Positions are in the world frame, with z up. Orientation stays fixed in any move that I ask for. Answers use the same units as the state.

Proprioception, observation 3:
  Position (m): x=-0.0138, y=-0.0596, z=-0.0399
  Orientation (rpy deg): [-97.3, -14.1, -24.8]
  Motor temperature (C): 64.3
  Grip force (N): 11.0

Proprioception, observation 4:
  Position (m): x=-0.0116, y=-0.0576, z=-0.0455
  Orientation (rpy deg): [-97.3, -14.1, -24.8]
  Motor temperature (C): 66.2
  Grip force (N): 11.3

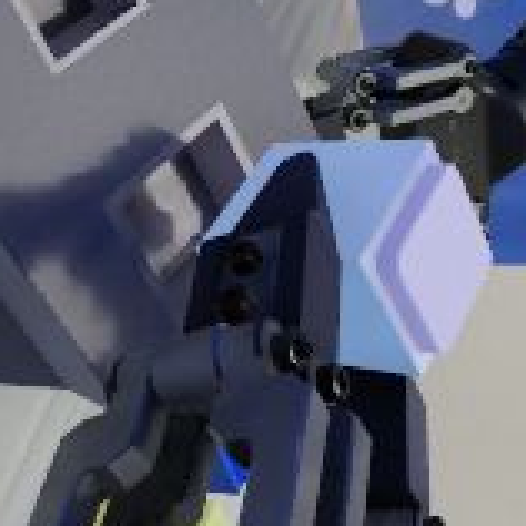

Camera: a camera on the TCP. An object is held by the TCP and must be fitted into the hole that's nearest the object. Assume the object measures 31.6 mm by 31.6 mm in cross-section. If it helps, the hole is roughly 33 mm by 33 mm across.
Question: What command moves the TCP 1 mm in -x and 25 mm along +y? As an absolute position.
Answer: x=-0.0126, y=-0.0326, z=-0.0455
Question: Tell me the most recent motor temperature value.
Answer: 66.2 C
